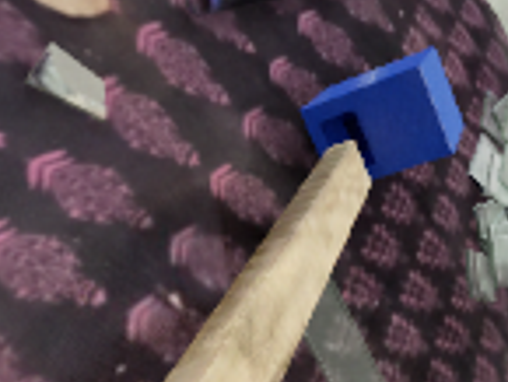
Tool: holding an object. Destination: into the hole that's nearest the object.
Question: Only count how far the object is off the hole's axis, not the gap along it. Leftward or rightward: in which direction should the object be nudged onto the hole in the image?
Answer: Leftward
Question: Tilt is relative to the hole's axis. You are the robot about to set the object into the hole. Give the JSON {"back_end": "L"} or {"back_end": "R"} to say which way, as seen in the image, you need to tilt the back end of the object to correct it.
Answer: {"back_end": "L"}
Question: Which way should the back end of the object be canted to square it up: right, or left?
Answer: It should be canted left.
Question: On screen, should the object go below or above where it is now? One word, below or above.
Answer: above
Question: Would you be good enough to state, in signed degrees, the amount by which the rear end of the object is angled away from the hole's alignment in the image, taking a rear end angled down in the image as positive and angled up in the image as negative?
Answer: +2°
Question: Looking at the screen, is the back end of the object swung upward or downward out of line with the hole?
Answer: downward
